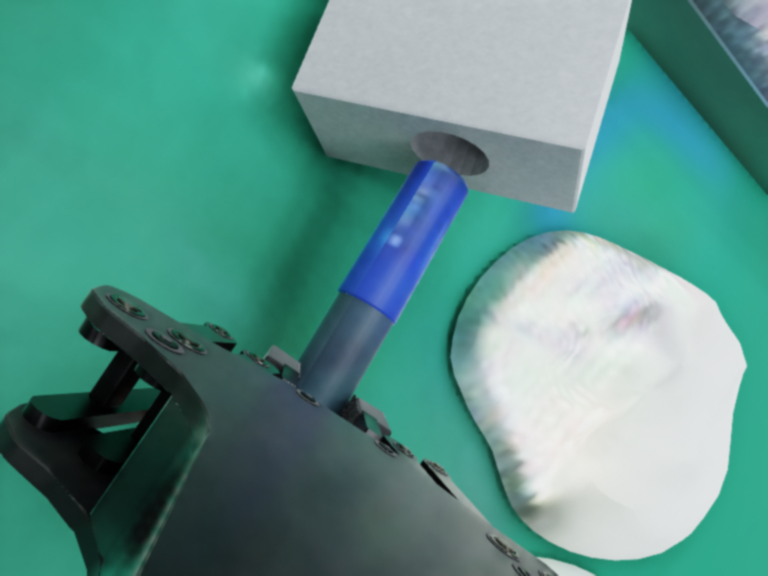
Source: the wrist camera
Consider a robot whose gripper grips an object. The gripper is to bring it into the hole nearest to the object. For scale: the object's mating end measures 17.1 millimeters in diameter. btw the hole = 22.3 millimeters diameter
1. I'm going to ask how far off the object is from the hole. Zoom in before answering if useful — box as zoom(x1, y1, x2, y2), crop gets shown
zoom(210, 90, 560, 440)
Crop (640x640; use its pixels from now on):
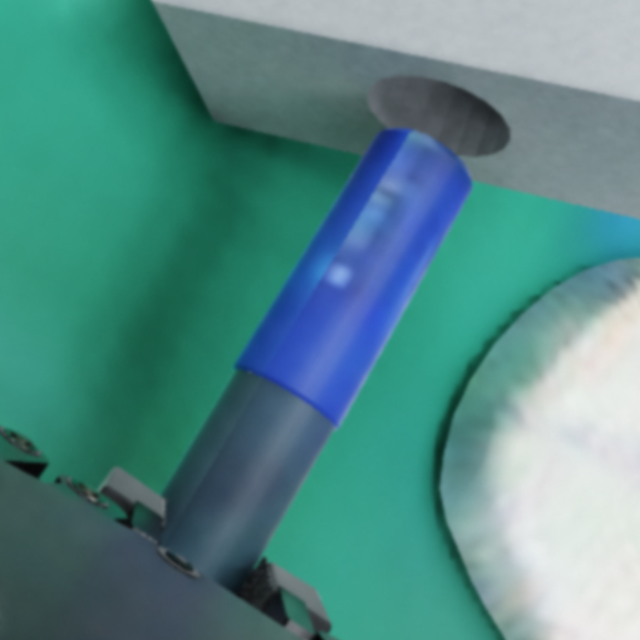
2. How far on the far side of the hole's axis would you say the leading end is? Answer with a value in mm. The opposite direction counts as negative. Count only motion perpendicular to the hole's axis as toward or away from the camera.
0.0
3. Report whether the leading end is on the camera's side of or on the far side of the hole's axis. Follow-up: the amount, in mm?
0.0 mm
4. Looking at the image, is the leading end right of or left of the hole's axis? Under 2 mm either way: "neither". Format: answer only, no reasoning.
neither
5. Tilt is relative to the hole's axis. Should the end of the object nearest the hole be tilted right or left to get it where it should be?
left
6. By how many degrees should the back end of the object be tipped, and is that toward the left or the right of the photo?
10°, toward the right.
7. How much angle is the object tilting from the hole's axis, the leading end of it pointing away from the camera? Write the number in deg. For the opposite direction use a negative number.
-2
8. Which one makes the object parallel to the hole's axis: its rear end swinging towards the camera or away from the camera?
Towards
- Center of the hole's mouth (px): (437, 117)
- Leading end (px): (427, 157)
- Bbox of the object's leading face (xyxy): [379, 122, 476, 189]
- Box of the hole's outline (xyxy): [366, 75, 510, 156]
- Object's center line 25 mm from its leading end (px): (344, 297)
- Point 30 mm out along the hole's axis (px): (374, 297)
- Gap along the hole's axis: 6.6 mm
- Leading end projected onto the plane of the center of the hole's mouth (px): (440, 118)
